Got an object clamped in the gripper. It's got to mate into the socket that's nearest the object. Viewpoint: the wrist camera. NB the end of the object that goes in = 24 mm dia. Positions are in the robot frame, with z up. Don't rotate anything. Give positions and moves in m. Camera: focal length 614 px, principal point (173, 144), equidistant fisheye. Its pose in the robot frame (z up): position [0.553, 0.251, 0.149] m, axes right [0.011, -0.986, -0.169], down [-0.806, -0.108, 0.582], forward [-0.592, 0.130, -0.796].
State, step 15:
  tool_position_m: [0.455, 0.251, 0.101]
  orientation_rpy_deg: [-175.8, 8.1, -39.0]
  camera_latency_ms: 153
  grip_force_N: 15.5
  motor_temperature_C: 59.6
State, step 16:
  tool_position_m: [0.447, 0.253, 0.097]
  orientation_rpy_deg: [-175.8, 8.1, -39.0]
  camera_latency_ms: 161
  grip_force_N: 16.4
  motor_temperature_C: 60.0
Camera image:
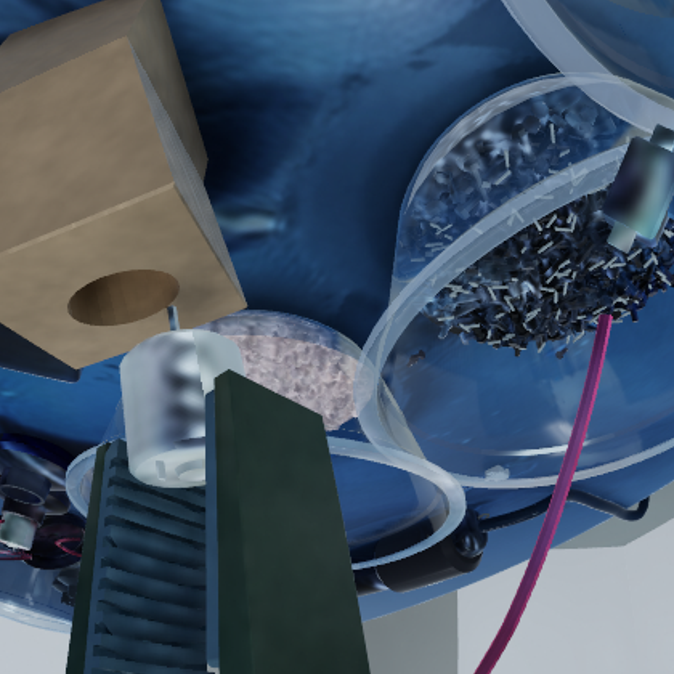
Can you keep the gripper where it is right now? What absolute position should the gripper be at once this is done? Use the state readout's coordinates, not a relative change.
[0.447, 0.253, 0.097]
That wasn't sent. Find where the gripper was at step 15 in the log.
[0.455, 0.251, 0.101]
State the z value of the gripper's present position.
0.097 m
